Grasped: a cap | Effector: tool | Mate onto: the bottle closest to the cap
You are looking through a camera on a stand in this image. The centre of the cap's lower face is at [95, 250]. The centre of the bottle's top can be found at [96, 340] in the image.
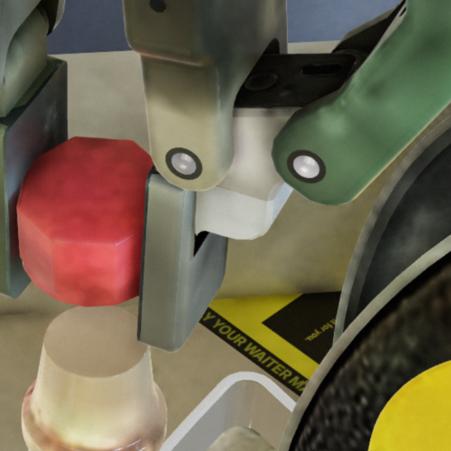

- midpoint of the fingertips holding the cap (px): [99, 283]
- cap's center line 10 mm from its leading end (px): [94, 208]
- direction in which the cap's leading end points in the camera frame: [0.03, 0.67, 0.74]
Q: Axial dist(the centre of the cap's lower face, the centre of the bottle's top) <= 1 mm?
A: no
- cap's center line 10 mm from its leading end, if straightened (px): [96, 204]
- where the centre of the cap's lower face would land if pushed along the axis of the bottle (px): [93, 347]
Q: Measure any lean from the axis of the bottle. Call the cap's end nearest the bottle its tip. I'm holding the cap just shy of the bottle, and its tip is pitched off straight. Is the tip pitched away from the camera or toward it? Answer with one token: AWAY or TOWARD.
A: AWAY
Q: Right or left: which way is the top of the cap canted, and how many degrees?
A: Left, 1.6 degrees
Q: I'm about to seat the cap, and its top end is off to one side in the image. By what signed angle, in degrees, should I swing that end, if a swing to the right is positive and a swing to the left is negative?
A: 1.6°
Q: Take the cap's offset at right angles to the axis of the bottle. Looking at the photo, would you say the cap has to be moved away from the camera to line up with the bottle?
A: Yes
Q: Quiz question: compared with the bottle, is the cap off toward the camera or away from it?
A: Toward it
